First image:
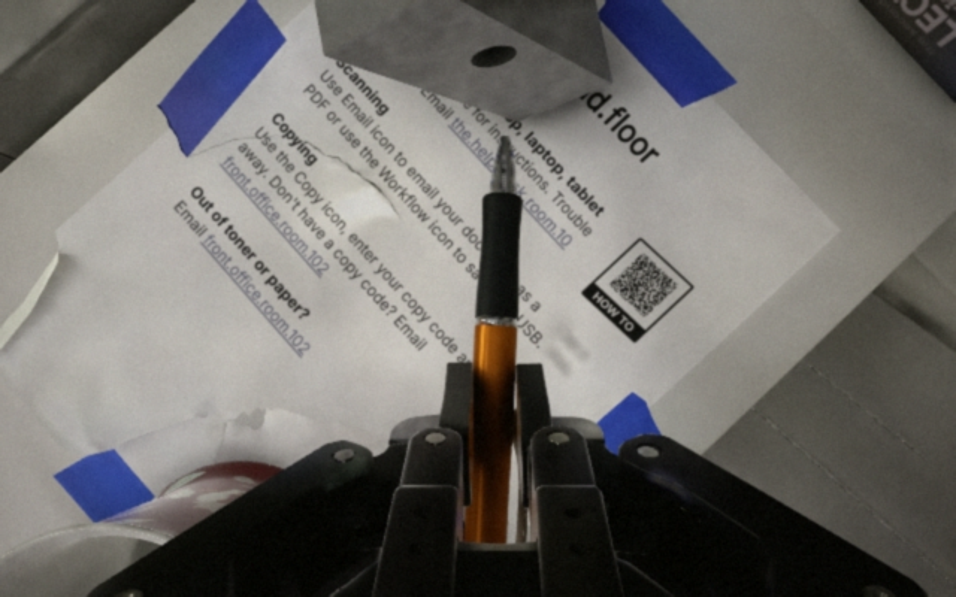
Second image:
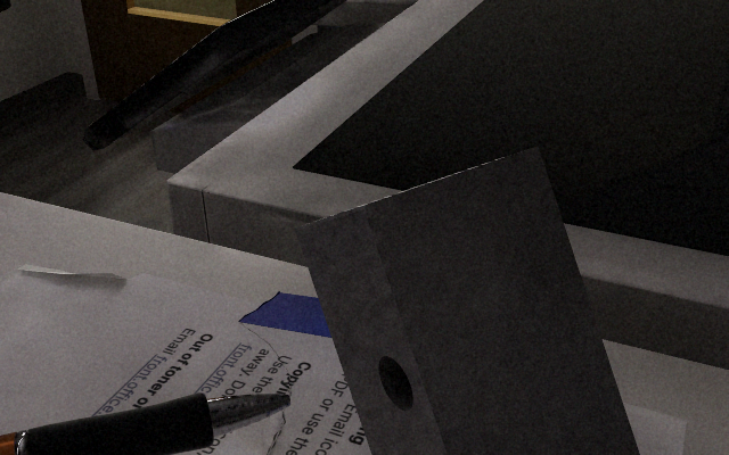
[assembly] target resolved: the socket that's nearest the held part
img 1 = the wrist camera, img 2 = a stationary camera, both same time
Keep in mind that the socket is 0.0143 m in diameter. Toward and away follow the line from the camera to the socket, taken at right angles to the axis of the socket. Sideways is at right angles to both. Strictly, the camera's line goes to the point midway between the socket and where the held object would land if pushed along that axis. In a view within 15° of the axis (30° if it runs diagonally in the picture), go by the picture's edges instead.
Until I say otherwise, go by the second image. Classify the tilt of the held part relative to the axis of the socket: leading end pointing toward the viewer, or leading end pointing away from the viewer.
toward

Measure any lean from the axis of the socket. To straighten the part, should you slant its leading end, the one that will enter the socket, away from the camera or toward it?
away

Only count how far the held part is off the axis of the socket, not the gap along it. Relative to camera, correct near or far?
Far

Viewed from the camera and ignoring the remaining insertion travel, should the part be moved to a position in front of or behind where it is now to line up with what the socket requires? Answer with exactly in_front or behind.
behind

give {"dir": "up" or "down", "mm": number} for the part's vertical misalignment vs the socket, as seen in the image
{"dir": "up", "mm": 7}

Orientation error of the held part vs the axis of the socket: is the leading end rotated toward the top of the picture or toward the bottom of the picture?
down

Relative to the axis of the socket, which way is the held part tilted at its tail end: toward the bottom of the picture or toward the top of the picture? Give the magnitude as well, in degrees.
up, 12°
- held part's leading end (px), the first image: (505, 137)
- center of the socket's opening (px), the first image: (493, 56)
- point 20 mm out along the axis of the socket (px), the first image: (506, 119)
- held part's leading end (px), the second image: (289, 399)
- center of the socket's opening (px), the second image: (395, 383)
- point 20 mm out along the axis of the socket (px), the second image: (325, 417)
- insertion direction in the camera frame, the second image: [0.83, -0.30, 0.48]
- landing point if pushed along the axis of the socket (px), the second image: (391, 352)
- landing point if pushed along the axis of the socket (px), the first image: (487, 45)
